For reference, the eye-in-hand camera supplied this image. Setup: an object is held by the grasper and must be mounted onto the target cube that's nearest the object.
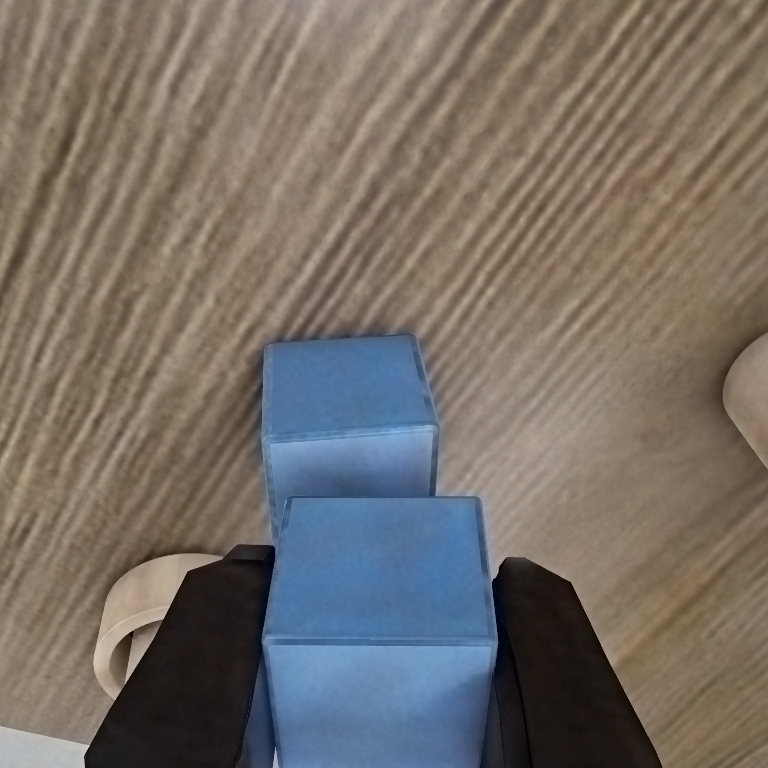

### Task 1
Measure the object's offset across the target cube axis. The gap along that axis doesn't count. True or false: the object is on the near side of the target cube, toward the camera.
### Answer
False
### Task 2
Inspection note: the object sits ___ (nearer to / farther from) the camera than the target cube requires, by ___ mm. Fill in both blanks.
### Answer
Farther from, 2.1 mm
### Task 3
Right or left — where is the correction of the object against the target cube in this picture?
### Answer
Left
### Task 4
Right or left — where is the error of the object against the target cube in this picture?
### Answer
Right
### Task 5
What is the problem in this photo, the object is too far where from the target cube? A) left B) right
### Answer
B
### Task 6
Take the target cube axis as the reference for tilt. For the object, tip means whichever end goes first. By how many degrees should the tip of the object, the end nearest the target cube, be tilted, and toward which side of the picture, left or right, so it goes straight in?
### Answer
7° to the left
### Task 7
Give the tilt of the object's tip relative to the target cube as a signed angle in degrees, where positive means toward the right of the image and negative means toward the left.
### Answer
+7°
